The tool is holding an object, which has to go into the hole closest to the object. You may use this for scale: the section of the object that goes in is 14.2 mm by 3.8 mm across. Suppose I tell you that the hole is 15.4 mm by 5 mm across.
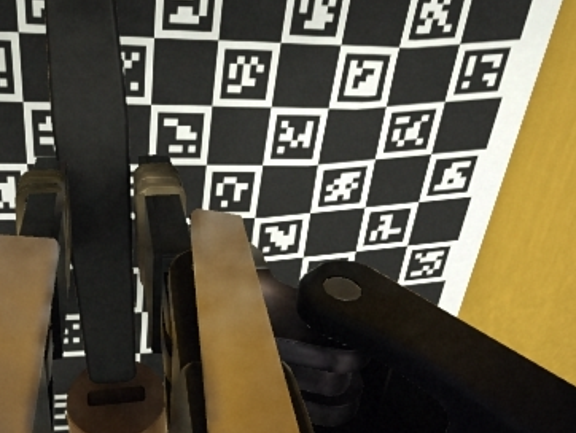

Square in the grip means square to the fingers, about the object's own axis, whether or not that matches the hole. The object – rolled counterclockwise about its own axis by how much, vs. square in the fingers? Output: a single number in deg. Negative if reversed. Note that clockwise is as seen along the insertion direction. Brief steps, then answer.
Across its leading end, its midline runs from (91, 381) to (135, 377)
Square in the fingers, that would run from (91, 381) to (135, 377)
So it's rolled about 0°
Answer: 0

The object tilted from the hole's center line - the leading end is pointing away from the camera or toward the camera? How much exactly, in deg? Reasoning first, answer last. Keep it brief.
If it were straight, the object would be seen about 42° from end-on
It's seen about 42° from end-on
Its rear end leans 42 - 42 = 0°
Answer: 0°

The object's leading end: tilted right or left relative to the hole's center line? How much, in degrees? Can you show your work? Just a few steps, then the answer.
Leading end at (113, 379)
50 mm back along its center line: (100, 220)
If it were straight, that would be at (102, 221)
The difference has a component of 2.0 px left
At about 4.47 px/mm, that's 2.0 / 4.47 = 0.4 mm
Its rear end leans asin(0.4 / 50) = 0° that way
Answer: 0°

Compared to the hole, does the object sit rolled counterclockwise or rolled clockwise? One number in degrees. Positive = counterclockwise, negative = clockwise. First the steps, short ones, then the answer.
Across its leading end, its midline runs from (91, 381) to (135, 377)
Matched to the hole, that would run from (91, 381) to (135, 377)
So it's rolled about 0°
Answer: 0

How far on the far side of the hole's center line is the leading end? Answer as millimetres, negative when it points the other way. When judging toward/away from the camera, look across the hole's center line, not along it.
2.7

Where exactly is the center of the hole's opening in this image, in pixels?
(116, 396)

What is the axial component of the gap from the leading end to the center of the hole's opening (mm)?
3.1

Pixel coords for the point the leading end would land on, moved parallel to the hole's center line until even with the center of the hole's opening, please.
(114, 387)
